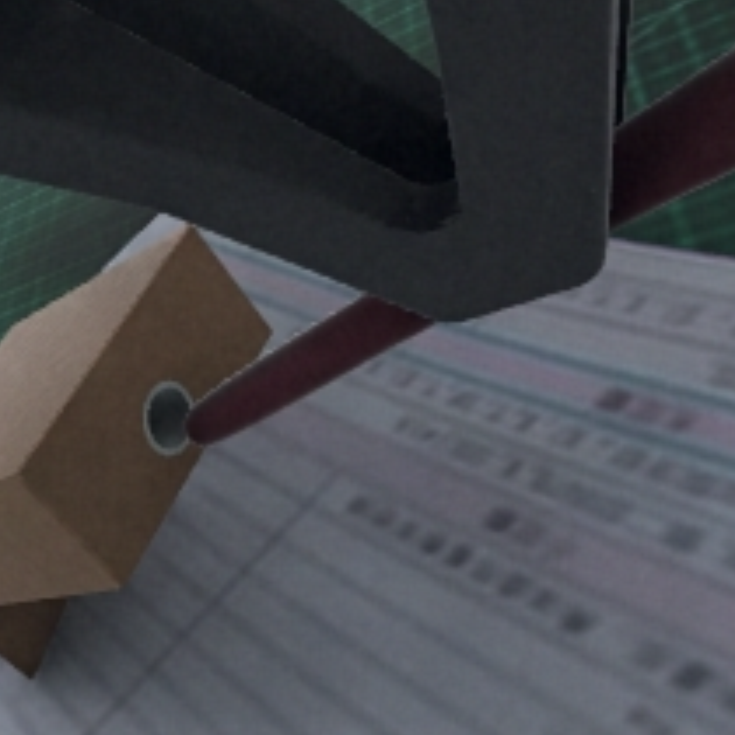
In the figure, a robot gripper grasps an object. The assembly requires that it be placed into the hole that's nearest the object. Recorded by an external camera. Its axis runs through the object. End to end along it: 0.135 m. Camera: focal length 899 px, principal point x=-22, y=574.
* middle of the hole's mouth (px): x=169, y=418
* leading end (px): x=195, y=429
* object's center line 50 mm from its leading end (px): x=481, y=258
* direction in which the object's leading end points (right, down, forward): [-0.36, 0.20, 0.91]
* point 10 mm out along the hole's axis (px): x=218, y=401
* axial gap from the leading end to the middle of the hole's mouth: 4.3 mm
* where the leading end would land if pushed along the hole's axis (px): x=175, y=435

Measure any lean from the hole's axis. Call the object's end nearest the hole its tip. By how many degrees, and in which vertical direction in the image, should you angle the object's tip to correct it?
8.8° up

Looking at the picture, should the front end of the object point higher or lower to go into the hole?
higher

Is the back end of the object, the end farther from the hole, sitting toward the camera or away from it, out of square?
Toward the camera

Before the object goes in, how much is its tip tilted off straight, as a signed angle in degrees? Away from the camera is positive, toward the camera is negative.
+8.4°

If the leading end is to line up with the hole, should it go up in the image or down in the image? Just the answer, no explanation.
up

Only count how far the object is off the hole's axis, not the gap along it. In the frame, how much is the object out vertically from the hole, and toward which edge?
2.9 mm, toward the bottom edge
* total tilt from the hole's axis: 12.1°
